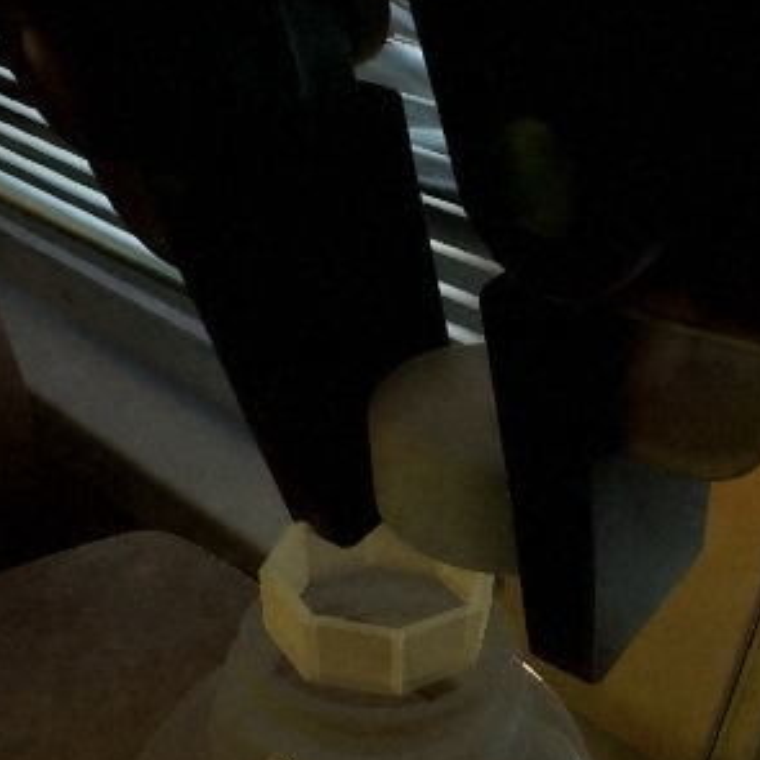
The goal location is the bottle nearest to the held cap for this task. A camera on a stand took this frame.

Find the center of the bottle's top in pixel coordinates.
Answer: (383, 564)
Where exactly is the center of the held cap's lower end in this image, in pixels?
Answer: (514, 492)
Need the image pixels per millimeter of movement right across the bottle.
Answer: 10.3
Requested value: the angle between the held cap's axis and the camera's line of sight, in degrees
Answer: 57°
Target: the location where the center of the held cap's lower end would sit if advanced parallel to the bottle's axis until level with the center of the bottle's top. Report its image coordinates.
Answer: (508, 541)
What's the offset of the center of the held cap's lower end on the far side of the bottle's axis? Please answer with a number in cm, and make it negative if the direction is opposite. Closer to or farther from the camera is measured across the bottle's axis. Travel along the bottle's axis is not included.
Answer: 0.64
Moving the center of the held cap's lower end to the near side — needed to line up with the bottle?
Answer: yes
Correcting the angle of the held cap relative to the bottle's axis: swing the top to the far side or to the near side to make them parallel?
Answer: far side
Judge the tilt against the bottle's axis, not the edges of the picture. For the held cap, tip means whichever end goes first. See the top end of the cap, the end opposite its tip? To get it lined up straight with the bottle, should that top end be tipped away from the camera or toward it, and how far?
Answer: Away from the camera, 3 degrees.
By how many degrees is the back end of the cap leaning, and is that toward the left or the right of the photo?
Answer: 6°, toward the left.
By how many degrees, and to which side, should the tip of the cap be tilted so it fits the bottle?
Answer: 6° to the left
